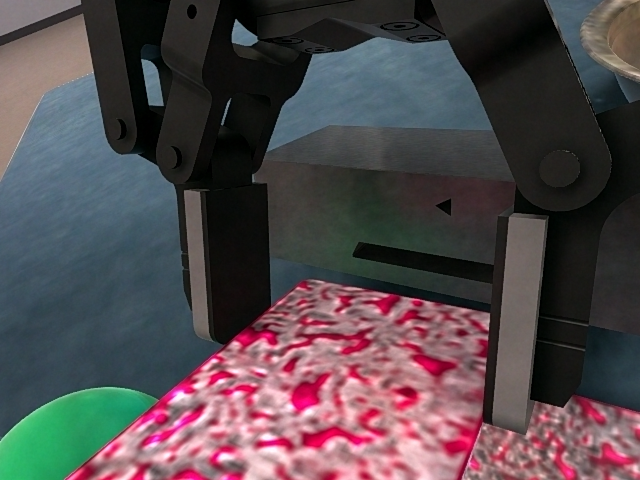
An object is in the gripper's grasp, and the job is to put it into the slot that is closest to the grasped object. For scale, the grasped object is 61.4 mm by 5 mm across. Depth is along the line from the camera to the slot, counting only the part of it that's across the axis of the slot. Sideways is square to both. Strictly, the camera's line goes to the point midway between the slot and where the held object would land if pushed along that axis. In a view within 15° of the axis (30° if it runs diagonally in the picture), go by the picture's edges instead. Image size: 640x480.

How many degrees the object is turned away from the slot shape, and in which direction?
2° counterclockwise
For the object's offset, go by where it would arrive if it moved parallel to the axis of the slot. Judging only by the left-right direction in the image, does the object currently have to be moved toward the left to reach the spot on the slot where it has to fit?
No
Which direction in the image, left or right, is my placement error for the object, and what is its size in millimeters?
Left, 4.6 mm
